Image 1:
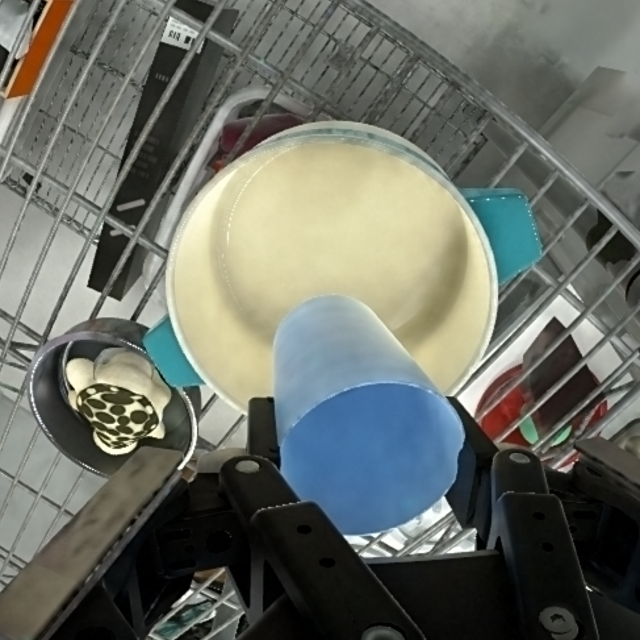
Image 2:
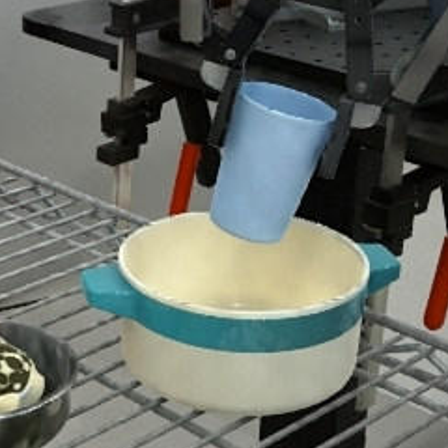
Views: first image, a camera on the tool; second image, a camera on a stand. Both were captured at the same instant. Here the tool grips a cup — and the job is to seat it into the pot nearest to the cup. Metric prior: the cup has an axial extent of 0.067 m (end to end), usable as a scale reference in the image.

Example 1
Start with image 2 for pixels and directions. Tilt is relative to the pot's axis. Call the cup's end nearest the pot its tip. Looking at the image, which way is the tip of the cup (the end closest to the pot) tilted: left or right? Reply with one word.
left
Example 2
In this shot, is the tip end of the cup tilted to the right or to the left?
It's tilted to the left.
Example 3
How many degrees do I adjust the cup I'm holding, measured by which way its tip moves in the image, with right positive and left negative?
14°
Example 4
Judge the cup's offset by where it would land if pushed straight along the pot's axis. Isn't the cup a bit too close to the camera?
Yes
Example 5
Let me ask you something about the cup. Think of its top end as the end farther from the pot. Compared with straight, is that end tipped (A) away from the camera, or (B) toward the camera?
A
